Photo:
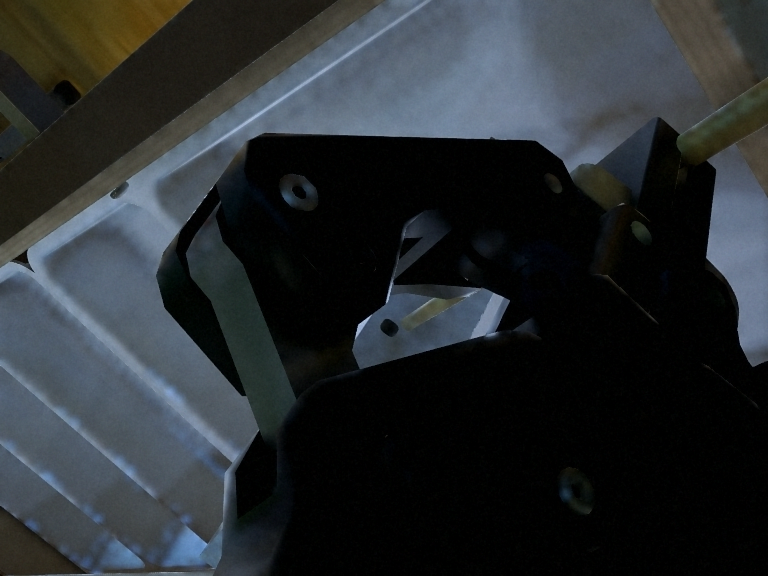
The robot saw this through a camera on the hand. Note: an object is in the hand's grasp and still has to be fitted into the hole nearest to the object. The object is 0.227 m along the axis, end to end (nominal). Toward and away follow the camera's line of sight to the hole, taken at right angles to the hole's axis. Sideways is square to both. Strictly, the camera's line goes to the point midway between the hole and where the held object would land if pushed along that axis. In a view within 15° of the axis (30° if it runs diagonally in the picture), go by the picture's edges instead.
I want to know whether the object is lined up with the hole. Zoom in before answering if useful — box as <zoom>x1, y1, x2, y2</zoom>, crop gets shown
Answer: <zoom>350, 250, 460, 360</zoom>
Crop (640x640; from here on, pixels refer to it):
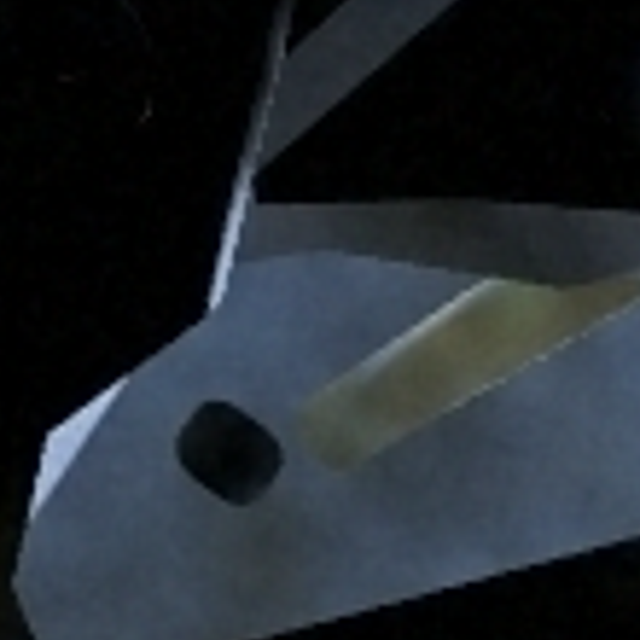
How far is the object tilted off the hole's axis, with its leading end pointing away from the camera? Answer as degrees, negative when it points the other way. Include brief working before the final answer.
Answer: If it were straight, the object would be seen about 39° from end-on
It's seen about 34° from end-on
Its back end leans 39 - 34 = 5° nearer to the camera, so its leading end points further from the camera
=> +5
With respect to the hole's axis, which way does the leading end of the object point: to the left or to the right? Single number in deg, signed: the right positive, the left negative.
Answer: -10
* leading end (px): (332, 430)
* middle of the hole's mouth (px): (229, 452)
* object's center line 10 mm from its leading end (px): (426, 372)
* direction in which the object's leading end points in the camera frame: [-0.46, 0.33, 0.83]
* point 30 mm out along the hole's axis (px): (472, 164)
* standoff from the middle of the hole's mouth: 4.5 mm
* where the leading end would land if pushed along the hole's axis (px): (297, 470)
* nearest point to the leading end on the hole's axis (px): (263, 412)
